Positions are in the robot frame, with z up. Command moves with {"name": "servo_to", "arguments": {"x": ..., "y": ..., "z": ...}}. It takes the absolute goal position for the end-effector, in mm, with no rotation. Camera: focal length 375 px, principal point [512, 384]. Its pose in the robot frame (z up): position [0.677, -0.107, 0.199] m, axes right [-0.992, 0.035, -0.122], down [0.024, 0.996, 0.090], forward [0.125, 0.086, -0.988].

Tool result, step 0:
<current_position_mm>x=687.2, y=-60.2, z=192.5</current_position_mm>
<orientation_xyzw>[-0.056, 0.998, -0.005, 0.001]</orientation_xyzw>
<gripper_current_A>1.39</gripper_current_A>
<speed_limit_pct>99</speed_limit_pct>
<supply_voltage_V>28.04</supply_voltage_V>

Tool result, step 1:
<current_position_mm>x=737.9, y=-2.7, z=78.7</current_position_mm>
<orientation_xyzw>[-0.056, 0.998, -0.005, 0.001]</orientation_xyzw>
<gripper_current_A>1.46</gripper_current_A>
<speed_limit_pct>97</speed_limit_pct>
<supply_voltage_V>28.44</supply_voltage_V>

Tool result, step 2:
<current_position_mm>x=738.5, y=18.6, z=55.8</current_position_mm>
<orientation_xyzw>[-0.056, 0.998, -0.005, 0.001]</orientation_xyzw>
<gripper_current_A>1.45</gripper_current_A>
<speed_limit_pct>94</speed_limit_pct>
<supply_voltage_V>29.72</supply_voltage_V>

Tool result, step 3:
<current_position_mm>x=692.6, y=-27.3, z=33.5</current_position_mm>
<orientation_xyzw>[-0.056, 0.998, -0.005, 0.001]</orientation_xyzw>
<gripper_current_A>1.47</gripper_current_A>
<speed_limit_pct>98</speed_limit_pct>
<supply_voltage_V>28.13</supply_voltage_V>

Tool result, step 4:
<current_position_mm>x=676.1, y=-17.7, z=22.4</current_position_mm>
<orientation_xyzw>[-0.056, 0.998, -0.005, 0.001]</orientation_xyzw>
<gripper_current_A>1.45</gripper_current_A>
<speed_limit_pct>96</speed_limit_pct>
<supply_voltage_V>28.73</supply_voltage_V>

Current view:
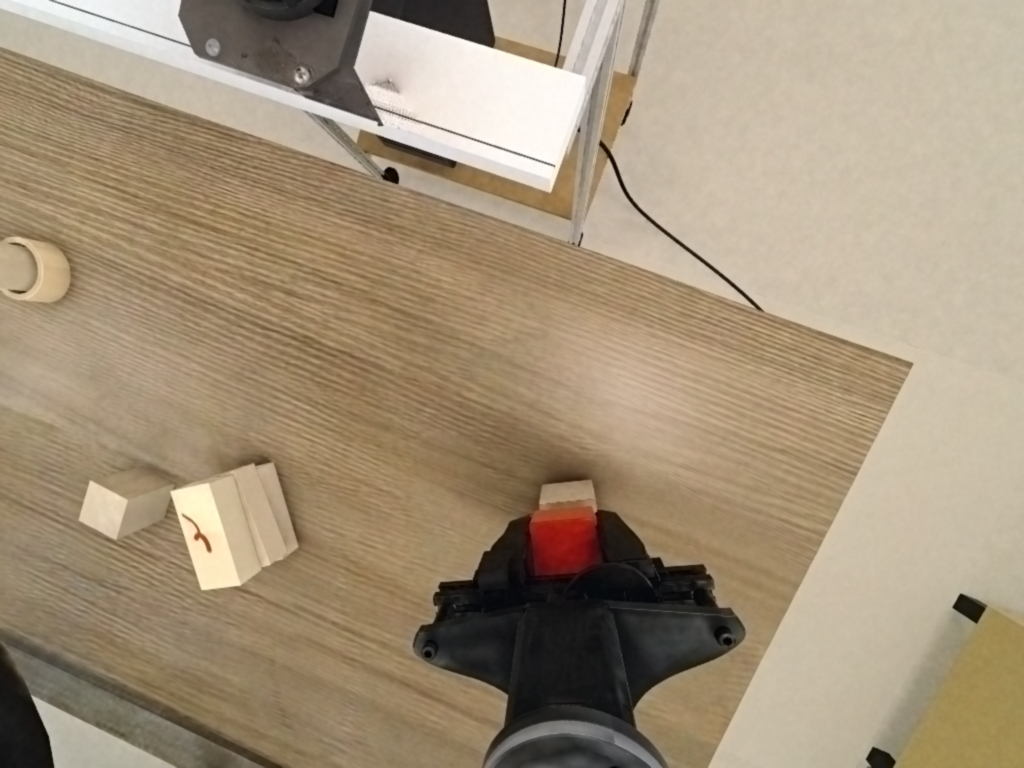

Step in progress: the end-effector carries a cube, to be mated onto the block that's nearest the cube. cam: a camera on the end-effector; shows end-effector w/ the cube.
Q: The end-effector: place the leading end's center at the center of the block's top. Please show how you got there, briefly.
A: Now at x=676.1, y=-17.7, z=22.4
Move by x=-2.2, y=-0.1, z=-11.3
x: 676.1 - 2.2 = 673.9
y: -17.7 - 0.1 = -17.8
z: 22.4 - 11.3 = 11.1
Answer: {"name": "servo_to", "arguments": {"x": 673.9, "y": -17.8, "z": 11.1}}
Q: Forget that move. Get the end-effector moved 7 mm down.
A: {"name": "servo_to", "arguments": {"x": 676.1, "y": -17.7, "z": 15.4}}
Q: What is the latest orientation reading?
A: [-0.056, 0.998, -0.005, 0.001]
